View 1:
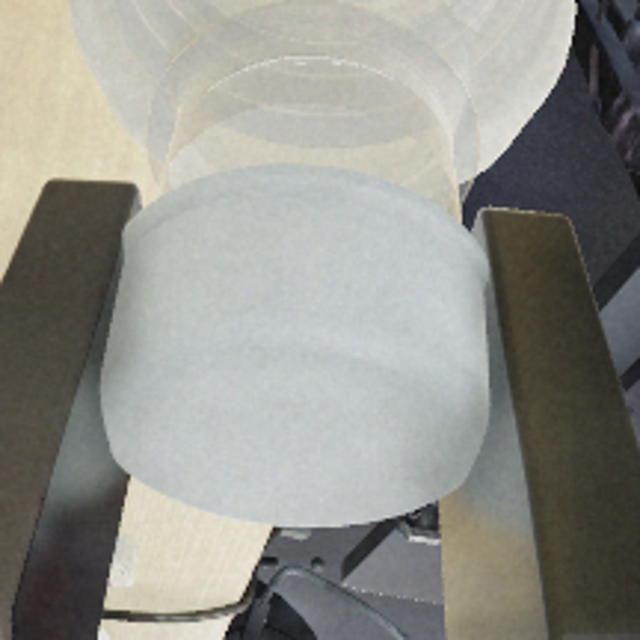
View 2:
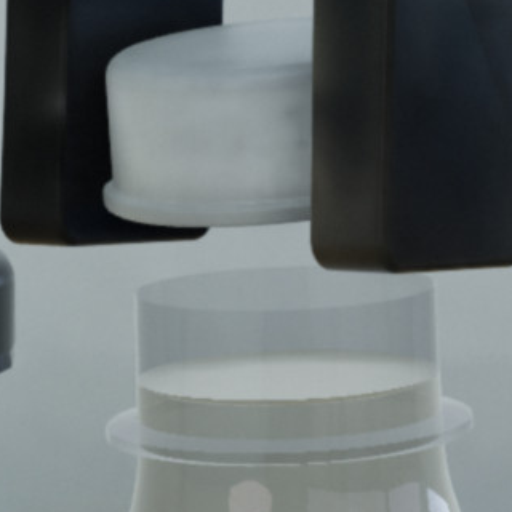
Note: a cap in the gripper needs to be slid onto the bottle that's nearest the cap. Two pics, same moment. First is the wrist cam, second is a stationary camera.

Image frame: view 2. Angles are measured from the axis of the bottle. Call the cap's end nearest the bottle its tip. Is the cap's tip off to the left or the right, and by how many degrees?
The right, 3.3°
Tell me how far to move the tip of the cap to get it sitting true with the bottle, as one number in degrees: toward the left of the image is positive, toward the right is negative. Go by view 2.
3.3°
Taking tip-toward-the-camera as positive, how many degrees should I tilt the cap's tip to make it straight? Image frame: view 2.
4.8 degrees
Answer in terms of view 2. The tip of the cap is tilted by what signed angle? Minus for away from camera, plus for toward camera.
-4.8°
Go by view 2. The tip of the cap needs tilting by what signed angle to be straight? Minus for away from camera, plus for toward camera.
+4.8°
